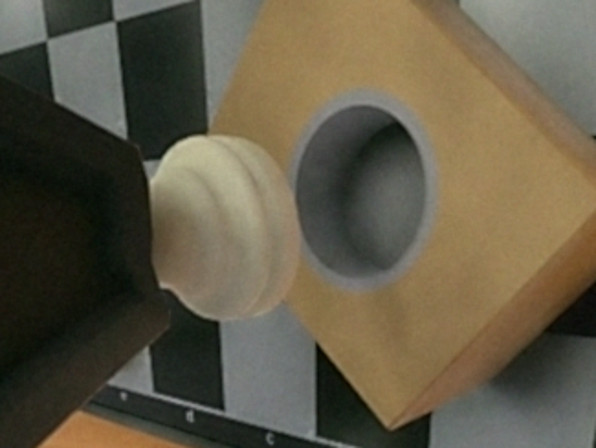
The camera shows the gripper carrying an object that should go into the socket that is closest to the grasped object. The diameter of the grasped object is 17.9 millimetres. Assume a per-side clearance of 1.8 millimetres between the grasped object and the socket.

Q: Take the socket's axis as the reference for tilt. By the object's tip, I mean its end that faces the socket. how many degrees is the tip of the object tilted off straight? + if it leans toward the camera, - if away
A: +2.7°
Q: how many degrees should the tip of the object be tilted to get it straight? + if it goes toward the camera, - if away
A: -2.7°
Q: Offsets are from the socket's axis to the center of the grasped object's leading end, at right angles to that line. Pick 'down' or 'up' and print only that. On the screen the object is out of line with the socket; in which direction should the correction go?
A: up
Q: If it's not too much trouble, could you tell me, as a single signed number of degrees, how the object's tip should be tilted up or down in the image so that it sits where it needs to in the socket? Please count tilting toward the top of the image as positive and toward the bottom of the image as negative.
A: -2.9°
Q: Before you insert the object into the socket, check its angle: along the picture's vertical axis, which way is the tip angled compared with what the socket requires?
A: Up
